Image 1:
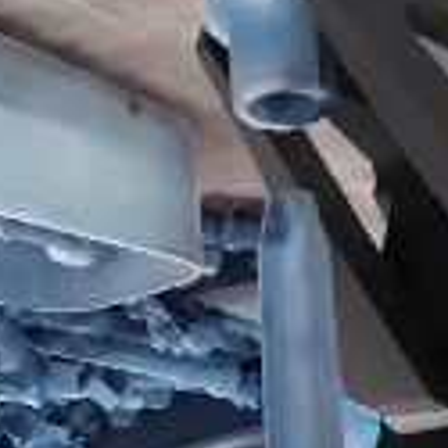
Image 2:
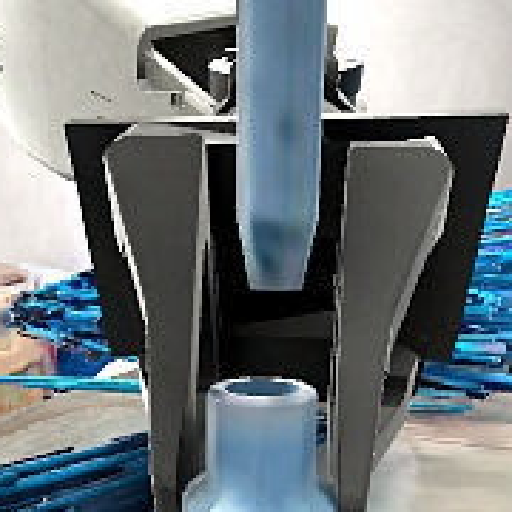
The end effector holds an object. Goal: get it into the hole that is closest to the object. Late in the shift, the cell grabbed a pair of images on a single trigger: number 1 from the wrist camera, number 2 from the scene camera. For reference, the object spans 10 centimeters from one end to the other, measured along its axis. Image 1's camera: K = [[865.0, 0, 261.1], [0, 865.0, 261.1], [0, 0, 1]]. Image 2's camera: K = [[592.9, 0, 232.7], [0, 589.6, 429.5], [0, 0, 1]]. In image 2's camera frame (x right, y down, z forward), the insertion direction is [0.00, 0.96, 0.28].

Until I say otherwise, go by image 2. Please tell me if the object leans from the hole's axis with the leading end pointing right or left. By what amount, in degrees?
1 degree left
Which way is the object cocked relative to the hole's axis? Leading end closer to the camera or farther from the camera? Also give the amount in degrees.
0 degrees
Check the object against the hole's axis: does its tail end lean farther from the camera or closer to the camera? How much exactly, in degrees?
0 degrees
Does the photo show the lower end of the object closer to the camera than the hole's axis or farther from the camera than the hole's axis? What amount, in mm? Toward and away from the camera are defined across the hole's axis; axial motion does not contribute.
1.6 mm farther
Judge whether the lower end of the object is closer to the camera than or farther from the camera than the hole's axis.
farther
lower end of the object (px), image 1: x=289, y=197
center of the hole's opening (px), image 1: x=284, y=108
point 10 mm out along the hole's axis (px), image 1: x=288, y=170
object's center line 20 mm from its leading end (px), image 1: x=297, y=331
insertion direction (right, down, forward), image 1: [-0.05, -0.95, 0.30]
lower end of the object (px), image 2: x=275, y=289
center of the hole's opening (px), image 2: x=261, y=388
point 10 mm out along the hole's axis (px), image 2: x=262, y=314
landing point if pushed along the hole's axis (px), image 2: x=274, y=385
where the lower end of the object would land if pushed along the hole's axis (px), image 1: x=284, y=115
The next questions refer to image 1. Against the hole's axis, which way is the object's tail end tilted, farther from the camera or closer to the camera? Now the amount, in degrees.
1 degree farther
